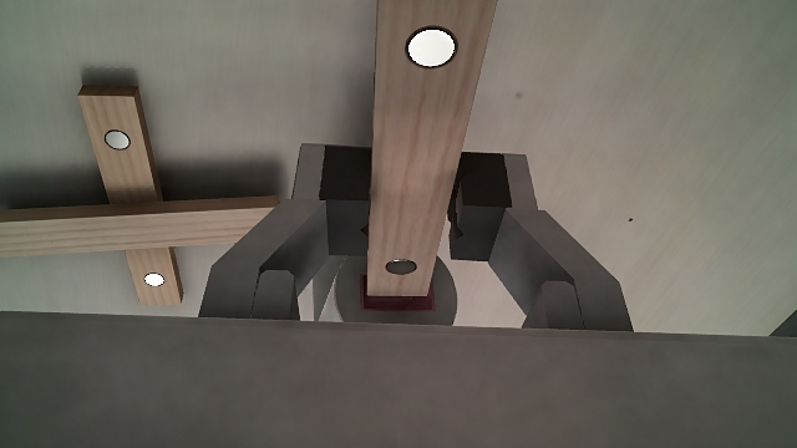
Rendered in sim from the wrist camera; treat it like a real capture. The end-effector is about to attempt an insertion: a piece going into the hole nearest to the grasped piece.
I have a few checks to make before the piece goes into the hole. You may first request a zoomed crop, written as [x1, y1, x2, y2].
[320, 160, 540, 380]
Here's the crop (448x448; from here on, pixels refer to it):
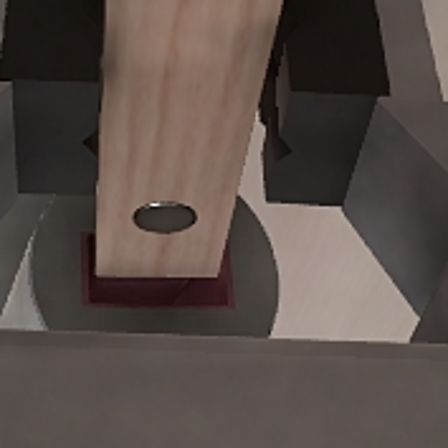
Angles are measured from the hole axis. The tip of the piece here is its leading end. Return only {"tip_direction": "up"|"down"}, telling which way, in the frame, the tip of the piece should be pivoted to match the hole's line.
{"tip_direction": "up"}
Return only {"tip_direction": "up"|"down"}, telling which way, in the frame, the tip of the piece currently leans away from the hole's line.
{"tip_direction": "down"}
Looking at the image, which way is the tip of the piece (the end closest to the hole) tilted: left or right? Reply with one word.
right
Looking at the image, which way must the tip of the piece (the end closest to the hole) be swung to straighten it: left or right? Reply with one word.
left
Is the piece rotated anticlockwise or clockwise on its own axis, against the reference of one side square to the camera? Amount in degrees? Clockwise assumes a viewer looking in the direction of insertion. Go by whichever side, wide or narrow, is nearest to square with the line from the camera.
7° anticlockwise
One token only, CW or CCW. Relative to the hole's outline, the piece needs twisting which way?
CCW
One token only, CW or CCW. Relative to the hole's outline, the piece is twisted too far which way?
CW
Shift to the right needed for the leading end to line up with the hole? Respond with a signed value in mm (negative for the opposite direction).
2
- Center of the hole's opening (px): (157, 270)
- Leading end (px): (156, 254)
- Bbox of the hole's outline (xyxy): [87, 234, 228, 306]
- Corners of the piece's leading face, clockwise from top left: (95, 231), (215, 233), (217, 278), (95, 277)
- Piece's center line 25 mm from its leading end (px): (167, 163)
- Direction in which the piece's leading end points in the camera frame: [-0.06, 0.55, 0.83]
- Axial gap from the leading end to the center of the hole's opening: 6 mm
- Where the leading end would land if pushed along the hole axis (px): (146, 268)
